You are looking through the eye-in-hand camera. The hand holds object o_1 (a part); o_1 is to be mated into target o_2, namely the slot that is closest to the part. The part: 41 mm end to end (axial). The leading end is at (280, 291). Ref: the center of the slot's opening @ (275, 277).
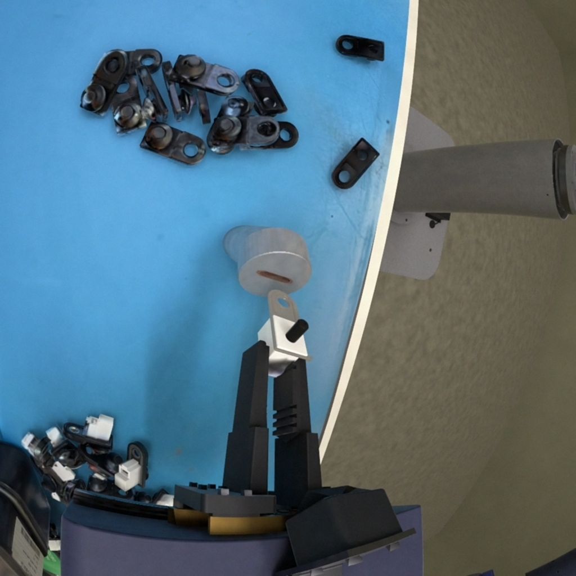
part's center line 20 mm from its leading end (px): (285, 319)
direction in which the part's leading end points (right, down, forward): [-0.13, -0.64, 0.76]
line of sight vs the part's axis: 41.1°
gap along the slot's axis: 9.7 mm
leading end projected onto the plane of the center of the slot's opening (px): (279, 276)
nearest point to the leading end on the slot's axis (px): (277, 292)
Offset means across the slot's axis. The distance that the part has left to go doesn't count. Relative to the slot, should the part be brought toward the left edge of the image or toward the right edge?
It should be brought toward the left edge.
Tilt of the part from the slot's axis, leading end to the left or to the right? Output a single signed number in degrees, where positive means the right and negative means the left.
-1.3
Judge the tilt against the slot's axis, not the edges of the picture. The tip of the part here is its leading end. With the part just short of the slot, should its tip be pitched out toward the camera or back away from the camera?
Out toward the camera
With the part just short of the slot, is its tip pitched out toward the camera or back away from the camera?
Back away from the camera
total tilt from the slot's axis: 15.6°
